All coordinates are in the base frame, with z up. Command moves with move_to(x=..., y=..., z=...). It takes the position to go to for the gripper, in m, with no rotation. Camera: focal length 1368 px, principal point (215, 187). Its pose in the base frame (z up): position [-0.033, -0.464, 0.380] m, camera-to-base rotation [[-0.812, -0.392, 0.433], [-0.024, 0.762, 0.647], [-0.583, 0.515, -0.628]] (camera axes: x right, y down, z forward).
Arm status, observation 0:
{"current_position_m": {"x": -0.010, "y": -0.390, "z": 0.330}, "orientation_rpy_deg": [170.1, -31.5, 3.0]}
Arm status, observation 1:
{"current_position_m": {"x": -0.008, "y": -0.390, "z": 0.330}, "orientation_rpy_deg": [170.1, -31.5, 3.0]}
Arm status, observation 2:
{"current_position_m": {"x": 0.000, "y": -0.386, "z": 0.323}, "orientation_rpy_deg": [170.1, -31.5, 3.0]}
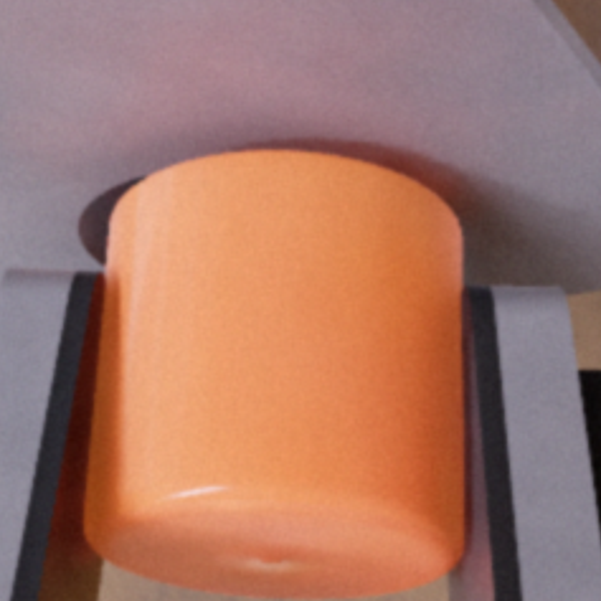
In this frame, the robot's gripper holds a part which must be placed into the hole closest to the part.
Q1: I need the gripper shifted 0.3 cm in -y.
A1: move_to(x=0.000, y=-0.389, z=0.323)
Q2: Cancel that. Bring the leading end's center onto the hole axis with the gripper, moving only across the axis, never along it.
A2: move_to(x=0.004, y=-0.379, z=0.322)
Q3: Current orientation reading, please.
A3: [170.1, -31.5, 3.0]
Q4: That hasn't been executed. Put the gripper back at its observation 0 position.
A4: move_to(x=-0.010, y=-0.390, z=0.330)
